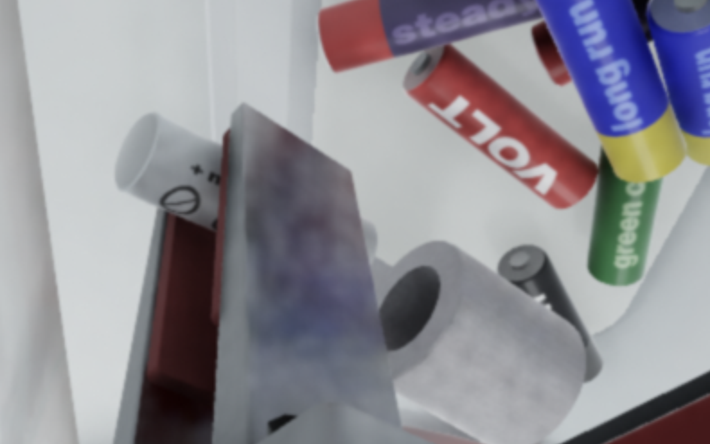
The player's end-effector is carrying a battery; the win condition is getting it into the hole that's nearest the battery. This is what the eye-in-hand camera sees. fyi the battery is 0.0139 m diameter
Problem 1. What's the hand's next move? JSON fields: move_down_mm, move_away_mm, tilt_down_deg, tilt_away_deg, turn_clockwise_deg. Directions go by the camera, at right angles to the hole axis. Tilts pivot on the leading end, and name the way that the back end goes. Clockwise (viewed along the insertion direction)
{"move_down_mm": 4.1, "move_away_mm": 2.4, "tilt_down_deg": -6, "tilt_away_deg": 13, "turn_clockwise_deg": 0}
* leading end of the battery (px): (359, 254)
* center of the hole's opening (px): (405, 307)
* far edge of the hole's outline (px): (386, 295)
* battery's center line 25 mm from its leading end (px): (258, 207)
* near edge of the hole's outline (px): (427, 322)
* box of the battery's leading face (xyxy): [337, 224, 383, 285]
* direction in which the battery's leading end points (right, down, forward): [0.78, 0.34, 0.53]
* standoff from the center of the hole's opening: 16.4 mm
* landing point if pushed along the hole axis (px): (421, 293)
